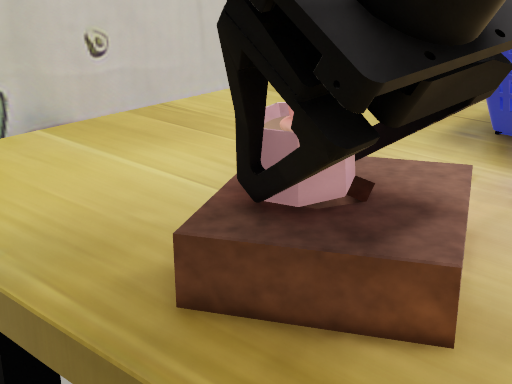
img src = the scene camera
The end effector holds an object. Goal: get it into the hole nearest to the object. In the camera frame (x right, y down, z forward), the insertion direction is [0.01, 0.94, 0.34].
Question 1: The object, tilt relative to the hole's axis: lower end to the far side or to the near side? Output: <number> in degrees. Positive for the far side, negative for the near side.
+4
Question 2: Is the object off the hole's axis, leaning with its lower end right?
Yes
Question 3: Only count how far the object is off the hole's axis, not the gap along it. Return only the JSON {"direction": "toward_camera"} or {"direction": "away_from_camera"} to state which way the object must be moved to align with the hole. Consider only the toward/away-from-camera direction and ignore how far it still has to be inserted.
{"direction": "away_from_camera"}
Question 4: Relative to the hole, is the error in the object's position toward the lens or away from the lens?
Toward the lens
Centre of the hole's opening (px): [315, 186]
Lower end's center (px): [299, 184]
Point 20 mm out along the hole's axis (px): [316, 142]
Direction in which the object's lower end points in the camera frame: [0.06, 0.92, 0.39]
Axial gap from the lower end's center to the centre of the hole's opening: 2 mm
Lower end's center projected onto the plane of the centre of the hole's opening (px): [299, 189]
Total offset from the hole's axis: 8 mm
